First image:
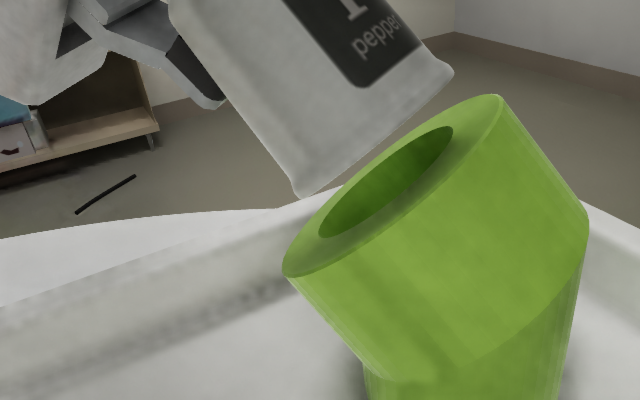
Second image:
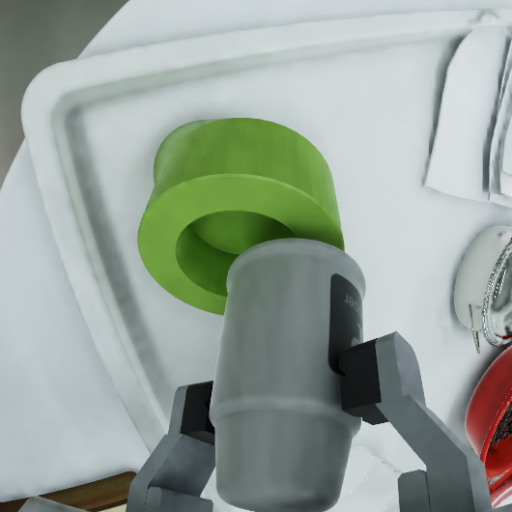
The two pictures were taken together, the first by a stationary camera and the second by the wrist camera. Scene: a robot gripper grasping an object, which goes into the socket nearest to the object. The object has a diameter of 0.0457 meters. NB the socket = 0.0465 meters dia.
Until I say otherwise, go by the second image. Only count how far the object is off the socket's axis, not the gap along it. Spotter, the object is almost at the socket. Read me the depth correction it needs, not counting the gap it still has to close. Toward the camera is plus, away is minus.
-2 mm
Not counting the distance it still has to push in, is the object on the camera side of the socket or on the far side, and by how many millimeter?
On the camera side, 2 mm.
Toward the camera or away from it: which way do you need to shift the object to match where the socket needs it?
Away
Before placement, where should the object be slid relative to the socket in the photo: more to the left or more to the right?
It should be slid more to the left.
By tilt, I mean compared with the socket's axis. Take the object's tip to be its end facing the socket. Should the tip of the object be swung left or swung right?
It should be swung left.
